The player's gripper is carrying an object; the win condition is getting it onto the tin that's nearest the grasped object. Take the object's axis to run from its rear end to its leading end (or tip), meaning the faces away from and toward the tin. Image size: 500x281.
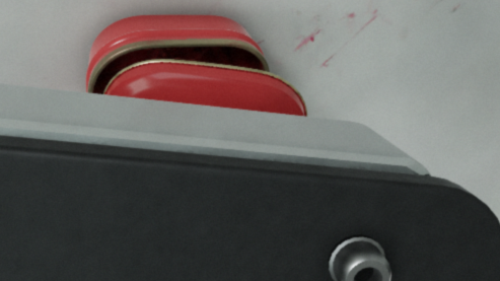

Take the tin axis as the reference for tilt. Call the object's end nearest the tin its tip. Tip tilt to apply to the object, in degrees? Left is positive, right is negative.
+15°
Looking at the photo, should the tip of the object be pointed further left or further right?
It should be pointed further left.
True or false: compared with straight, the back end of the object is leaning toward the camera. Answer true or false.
true
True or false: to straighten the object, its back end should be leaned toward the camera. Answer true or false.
false
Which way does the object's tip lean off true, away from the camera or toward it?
Away
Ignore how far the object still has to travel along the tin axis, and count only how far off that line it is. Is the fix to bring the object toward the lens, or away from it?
Toward the lens, 1.3 mm.
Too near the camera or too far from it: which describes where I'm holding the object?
Too far from it.
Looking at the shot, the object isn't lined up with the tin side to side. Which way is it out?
Right
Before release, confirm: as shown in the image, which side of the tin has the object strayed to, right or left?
Right
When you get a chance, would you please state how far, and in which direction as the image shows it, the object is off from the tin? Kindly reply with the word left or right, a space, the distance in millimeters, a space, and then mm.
right 5.7 mm
